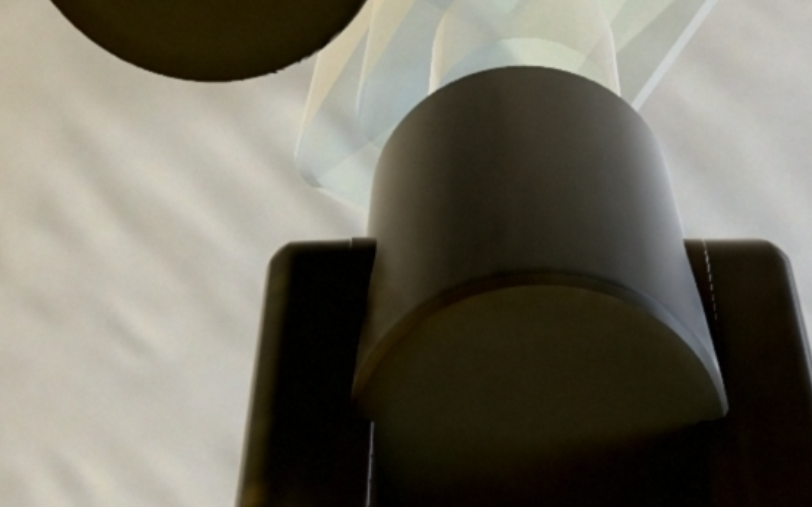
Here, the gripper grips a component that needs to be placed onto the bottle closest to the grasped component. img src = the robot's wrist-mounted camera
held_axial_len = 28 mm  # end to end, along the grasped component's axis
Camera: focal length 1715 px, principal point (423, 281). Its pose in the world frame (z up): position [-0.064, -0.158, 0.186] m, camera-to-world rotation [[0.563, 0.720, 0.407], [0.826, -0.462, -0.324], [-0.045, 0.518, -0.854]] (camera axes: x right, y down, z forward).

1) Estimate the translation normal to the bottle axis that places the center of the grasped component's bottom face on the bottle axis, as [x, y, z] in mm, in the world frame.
[-3.9, 2.8, 0.0]
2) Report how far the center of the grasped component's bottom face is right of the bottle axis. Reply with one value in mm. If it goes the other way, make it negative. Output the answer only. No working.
-0.3
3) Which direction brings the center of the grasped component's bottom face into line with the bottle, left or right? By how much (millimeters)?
right, 0.3 mm
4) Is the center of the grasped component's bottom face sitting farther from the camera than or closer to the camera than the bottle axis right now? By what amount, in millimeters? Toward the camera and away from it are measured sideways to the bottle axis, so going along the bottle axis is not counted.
farther, 4.8 mm
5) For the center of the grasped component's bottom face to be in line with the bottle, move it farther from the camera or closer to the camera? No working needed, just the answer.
closer
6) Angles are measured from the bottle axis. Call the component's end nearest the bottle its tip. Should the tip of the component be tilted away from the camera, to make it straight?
No
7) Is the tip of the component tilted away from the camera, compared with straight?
Yes
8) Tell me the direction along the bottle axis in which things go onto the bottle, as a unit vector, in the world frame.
[0.00, 0.00, -1.00]
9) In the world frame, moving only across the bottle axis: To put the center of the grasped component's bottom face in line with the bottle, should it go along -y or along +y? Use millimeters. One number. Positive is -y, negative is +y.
-2.8
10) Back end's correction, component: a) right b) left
b
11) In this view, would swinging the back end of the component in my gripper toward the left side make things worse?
No
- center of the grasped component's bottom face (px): (520, 206)
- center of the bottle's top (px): (524, 129)
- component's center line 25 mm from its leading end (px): (536, 423)
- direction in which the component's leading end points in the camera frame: [0.02, -0.48, 0.88]
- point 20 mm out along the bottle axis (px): (526, 296)
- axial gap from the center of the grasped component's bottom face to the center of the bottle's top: 1.4 mm
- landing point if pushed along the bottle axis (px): (520, 196)
